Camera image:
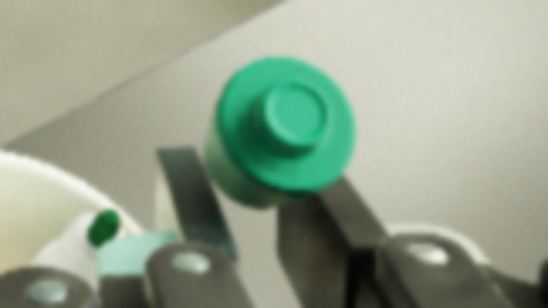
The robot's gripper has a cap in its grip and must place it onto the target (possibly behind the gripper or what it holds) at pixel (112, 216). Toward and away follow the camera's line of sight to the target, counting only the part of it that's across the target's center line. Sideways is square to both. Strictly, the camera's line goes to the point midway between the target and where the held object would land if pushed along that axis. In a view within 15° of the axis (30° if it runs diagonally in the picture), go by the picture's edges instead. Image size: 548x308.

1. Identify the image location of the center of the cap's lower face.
(254, 157)
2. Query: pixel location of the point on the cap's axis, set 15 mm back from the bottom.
(274, 133)
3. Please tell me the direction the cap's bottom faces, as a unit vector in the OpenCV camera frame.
[0.00, 0.32, 0.95]
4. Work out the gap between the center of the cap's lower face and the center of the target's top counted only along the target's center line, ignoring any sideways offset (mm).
28.6
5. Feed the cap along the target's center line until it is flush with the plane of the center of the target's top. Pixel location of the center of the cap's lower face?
(186, 236)
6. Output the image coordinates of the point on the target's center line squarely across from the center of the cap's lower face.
(170, 134)
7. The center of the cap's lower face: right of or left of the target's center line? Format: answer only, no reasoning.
right
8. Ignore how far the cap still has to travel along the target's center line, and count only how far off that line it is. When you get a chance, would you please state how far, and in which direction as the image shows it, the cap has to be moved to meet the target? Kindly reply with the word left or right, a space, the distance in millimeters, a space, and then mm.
left 12.2 mm
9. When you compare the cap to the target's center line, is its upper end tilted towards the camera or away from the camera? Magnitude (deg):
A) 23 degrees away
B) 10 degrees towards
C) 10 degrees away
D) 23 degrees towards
D
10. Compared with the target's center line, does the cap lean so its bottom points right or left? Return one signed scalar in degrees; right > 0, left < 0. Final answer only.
+2
